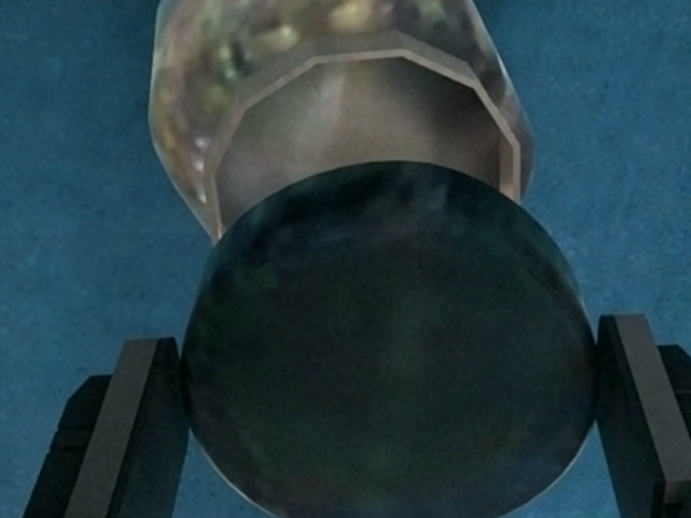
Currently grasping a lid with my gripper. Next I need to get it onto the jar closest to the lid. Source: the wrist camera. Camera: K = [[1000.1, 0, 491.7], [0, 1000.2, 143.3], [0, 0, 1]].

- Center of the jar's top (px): (368, 199)
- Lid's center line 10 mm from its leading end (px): (397, 377)
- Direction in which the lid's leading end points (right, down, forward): [-0.10, -0.48, 0.87]
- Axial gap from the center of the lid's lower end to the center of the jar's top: 32.4 mm
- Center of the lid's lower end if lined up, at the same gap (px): (392, 292)
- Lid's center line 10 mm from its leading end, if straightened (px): (405, 373)
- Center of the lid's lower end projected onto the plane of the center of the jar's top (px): (371, 239)

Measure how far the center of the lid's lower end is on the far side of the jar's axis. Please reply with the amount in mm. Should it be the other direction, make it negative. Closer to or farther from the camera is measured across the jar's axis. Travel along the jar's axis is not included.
8.8

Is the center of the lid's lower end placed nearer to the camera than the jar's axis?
No

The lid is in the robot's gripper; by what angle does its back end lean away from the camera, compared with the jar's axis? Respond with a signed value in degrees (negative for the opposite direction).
2

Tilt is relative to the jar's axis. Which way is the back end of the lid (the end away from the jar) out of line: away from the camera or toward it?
Away from the camera

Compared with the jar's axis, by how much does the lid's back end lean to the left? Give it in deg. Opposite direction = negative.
8

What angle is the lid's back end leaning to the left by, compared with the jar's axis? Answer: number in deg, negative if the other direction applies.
8
